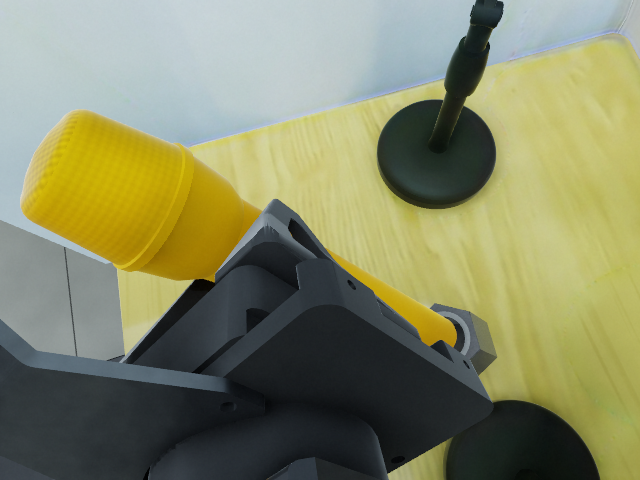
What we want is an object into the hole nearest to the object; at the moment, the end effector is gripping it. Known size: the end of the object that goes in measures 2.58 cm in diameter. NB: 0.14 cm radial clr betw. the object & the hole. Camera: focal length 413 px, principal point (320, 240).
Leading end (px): (440, 336)
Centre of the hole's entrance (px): (443, 338)
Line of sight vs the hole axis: 23 deg
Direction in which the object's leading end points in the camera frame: [0.68, 0.37, 0.64]
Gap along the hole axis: 4 mm
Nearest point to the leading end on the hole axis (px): (441, 337)
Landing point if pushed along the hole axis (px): (442, 337)
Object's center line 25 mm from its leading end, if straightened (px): (425, 330)

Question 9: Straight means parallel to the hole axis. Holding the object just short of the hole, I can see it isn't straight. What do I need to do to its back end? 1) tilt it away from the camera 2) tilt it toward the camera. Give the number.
2

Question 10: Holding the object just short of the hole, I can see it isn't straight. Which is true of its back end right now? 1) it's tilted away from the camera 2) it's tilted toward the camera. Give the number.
1
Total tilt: 7 deg
